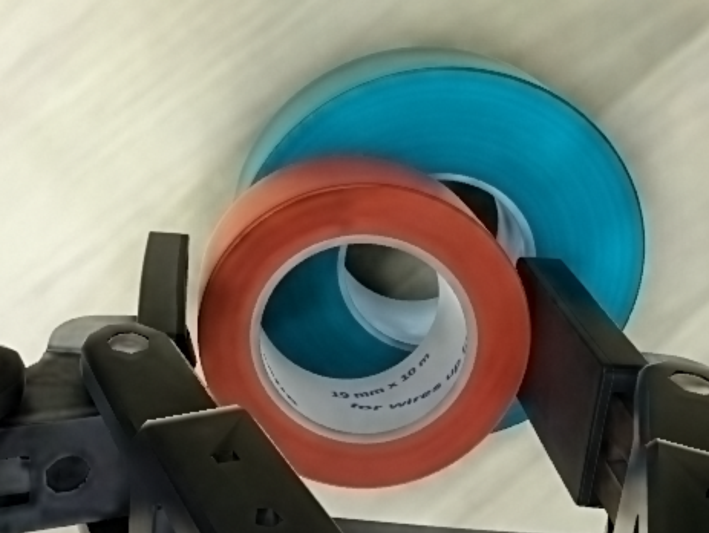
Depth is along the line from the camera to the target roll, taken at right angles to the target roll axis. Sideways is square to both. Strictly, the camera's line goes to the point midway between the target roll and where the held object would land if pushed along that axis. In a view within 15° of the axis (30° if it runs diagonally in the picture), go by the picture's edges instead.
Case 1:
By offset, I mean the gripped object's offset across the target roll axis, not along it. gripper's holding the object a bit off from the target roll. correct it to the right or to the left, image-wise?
to the right
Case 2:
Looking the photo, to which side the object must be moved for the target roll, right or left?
Right
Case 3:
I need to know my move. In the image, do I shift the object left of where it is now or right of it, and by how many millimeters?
Right of it, 16.5 mm
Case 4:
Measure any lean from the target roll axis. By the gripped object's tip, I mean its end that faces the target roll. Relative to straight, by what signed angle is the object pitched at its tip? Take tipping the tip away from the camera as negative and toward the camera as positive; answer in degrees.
-3°
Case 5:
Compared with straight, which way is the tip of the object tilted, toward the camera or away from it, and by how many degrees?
Away from the camera, 3°
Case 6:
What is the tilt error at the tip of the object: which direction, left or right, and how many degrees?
Left, 2°
